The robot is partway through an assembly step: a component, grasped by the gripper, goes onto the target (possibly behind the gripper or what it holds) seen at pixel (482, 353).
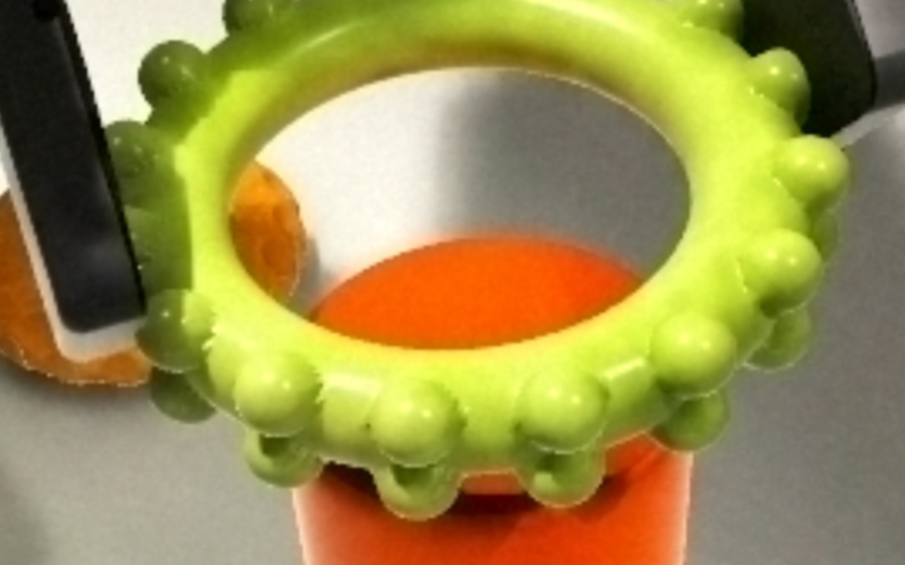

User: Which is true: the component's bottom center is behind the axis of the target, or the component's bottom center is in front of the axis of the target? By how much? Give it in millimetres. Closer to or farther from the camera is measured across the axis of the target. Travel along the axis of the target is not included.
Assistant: Behind, 4 mm
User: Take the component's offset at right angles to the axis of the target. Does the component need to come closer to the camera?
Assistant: Yes.
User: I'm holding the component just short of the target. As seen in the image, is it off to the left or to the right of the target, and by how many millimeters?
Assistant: To the left, 2 mm
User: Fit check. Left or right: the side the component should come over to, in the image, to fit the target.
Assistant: Right
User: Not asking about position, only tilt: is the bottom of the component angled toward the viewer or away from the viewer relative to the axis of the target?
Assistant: Away
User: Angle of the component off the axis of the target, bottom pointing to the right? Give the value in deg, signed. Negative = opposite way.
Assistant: -1.4
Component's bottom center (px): (457, 256)
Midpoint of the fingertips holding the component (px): (515, 295)
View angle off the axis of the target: 47.8 deg
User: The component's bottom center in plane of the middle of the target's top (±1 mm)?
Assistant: No
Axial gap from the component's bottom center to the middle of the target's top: 8 mm
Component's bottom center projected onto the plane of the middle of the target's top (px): (461, 323)
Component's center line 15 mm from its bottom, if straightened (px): (449, 123)
